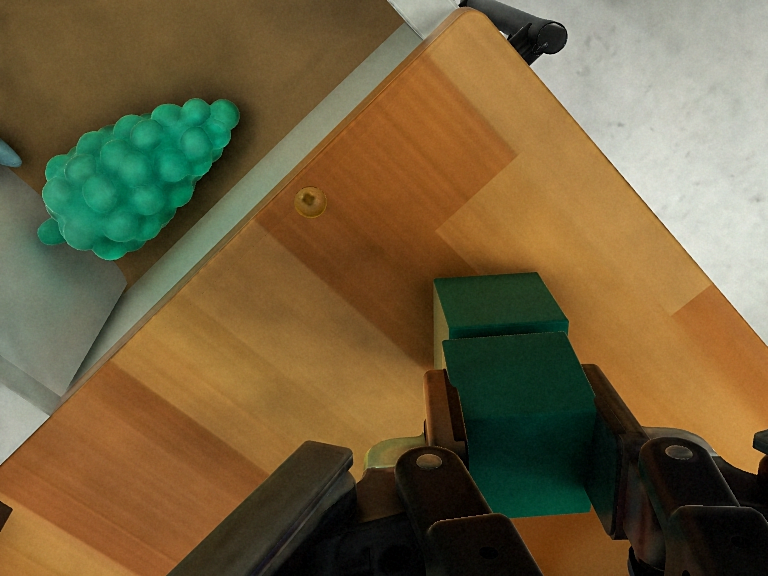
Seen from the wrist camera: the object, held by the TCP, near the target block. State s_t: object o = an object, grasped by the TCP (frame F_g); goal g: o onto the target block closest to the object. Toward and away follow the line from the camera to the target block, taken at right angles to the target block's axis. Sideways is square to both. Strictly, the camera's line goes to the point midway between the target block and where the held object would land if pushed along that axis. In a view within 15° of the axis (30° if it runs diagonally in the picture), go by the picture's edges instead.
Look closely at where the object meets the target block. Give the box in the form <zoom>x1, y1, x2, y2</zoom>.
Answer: <zoom>390, 290, 610, 510</zoom>
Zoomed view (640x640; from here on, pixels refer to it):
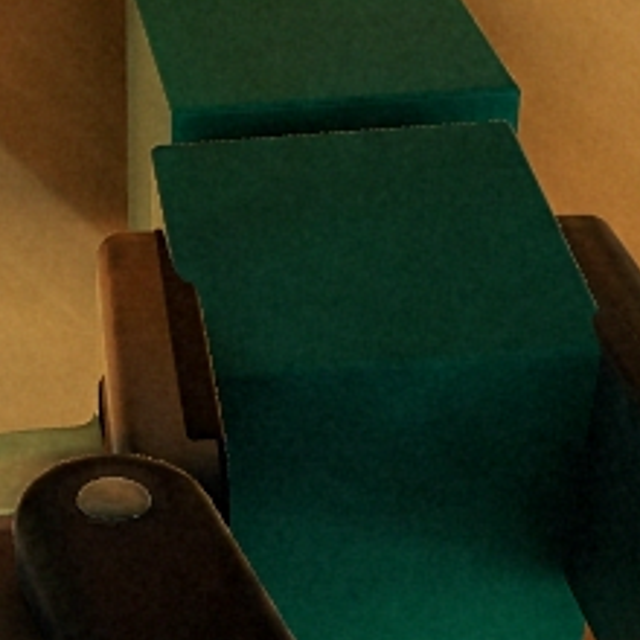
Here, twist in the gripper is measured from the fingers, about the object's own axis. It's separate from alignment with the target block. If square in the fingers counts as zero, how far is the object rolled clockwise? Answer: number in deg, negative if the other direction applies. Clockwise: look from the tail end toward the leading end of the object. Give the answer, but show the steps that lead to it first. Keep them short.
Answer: Across its leading end, its midline runs from x=152, y=287 to x=499, y=261
Square in the fingers, that would run from x=152, y=282 to x=498, y=267
So it's rolled about 2° counterclockwise
Answer: -2
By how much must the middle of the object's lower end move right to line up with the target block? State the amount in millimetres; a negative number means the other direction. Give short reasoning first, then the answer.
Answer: Leading end at x=325, y=274, target block at x=341, y=249
Gap along the axis ≈ 3.6 mm
Pushed straight on, it lands at x=316, y=251
Its miss has a component of 24.0 px left
Scale that way ≈ 11.76 px/mm
Offset = 24.0 / 11.76 = 2.0 mm
Answer: 2.0
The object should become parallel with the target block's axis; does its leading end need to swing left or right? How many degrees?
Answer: 3 degrees left
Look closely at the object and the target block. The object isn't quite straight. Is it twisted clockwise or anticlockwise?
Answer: anticlockwise
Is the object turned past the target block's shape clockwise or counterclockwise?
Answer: counterclockwise
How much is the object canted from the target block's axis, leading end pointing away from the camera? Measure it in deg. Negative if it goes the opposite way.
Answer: -3
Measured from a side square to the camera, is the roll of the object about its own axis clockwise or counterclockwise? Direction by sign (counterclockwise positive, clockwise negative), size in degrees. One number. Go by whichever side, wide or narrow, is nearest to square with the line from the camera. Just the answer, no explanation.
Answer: -15
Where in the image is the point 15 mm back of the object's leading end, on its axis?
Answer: x=361, y=391
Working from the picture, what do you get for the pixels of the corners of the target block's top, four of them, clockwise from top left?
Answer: x=174, y=108, x=524, y=88, x=497, y=380, x=169, y=401
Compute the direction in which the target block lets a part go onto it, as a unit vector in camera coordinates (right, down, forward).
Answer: [-0.07, -0.43, 0.90]
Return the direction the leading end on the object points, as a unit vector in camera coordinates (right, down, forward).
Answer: [-0.04, -0.49, 0.87]
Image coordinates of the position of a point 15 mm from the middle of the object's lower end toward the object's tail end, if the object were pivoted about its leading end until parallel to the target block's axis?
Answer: x=368, y=380
